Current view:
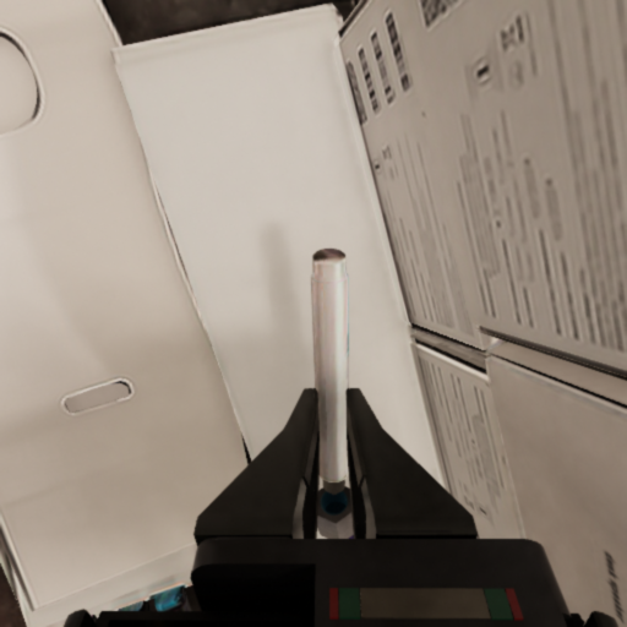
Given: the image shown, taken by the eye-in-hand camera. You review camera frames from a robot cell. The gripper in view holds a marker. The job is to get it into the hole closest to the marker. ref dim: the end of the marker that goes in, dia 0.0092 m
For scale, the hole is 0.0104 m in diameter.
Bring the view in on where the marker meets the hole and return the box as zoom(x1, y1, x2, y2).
zoom(270, 410, 400, 540)
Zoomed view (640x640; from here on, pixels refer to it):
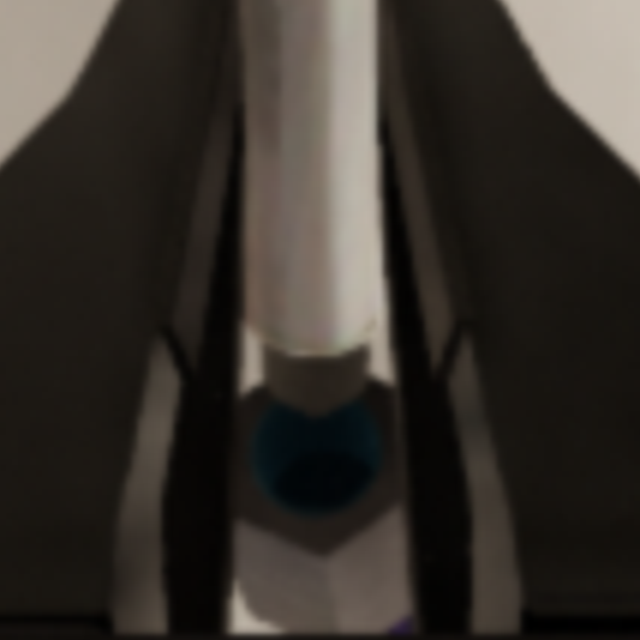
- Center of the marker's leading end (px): (316, 412)
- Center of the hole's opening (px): (316, 450)
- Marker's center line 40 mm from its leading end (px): (309, 42)
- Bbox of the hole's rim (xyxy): [255, 391, 377, 510]
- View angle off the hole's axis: 27.6°
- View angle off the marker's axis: 41.9°
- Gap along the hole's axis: 0.6 mm
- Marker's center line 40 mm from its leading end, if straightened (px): (267, 141)
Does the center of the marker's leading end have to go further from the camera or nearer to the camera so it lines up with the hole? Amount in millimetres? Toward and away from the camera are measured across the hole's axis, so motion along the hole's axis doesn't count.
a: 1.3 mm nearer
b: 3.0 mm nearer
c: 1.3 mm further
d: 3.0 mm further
b
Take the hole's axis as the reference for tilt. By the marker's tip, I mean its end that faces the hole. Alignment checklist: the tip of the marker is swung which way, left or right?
left
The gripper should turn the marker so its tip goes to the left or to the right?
So the tip goes to the right.
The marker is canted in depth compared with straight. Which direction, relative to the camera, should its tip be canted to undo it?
Away from the camera
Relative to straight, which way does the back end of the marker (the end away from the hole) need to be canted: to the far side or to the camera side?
Camera side
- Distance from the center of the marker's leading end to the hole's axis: 3.0 mm
